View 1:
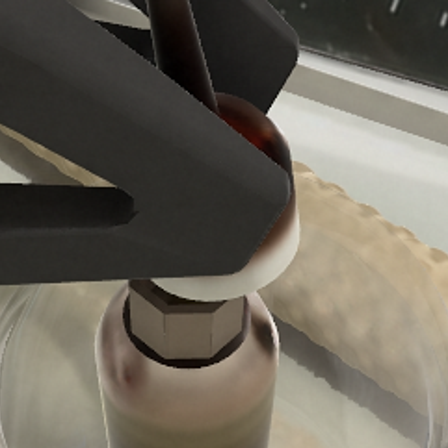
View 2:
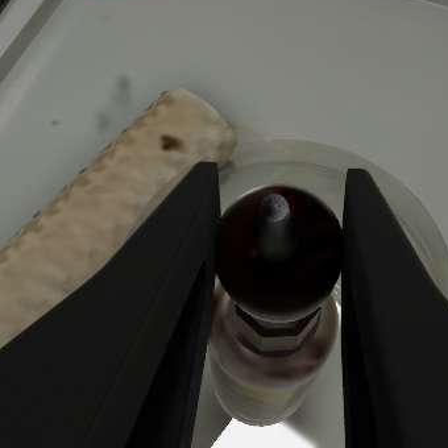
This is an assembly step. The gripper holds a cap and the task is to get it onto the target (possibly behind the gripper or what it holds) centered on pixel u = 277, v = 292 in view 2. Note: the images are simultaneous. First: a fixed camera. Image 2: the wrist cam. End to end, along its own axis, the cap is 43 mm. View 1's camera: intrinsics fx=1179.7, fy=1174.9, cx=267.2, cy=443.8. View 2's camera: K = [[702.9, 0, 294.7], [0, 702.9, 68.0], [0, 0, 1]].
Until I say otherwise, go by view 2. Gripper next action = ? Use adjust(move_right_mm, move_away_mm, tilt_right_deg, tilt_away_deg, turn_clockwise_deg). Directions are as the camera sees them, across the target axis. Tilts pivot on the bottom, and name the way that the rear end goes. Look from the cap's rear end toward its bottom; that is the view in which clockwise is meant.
adjust(0.5, -4.0, 2, 11, 0)
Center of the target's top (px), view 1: (186, 266)
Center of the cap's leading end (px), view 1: (219, 244)
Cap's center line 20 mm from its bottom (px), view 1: (193, 120)
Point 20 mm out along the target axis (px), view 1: (188, 158)
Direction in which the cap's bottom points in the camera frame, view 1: [0.11, 0.54, 0.84]
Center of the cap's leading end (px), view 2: (280, 260)
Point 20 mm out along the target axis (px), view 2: (284, 254)
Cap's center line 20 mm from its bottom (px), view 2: (277, 240)
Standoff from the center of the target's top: 5.0 mm
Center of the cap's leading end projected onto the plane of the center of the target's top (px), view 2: (278, 270)
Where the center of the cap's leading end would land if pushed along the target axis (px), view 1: (218, 268)
